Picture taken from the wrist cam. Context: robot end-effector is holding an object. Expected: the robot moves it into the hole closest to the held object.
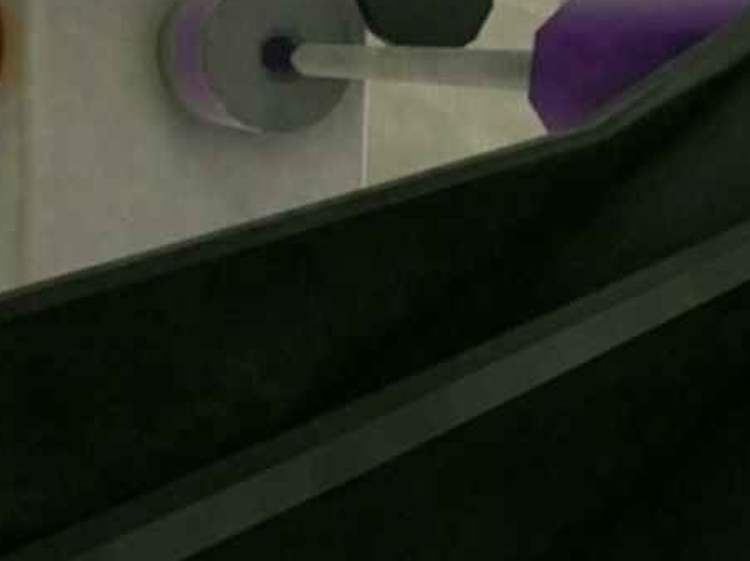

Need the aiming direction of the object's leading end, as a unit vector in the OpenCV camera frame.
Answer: [-0.67, -0.08, 0.74]

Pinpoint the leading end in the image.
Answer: (297, 58)

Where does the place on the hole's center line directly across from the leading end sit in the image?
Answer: (310, 56)

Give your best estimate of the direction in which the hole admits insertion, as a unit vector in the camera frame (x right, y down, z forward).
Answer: [-0.66, -0.08, 0.75]

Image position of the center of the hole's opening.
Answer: (282, 55)

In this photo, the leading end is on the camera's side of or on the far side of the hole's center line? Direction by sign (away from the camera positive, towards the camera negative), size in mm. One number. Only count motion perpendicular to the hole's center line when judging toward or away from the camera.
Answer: -2

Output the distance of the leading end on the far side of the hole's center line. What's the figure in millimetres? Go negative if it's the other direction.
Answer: -2

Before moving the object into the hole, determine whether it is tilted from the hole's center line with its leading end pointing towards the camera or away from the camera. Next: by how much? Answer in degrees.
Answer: Towards, 0.7°

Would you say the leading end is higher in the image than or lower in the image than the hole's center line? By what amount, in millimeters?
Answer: 0 mm

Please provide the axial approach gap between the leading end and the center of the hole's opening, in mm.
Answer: 11 mm

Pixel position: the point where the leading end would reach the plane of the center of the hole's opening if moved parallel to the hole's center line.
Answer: (270, 57)

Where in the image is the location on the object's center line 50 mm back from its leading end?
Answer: (476, 68)
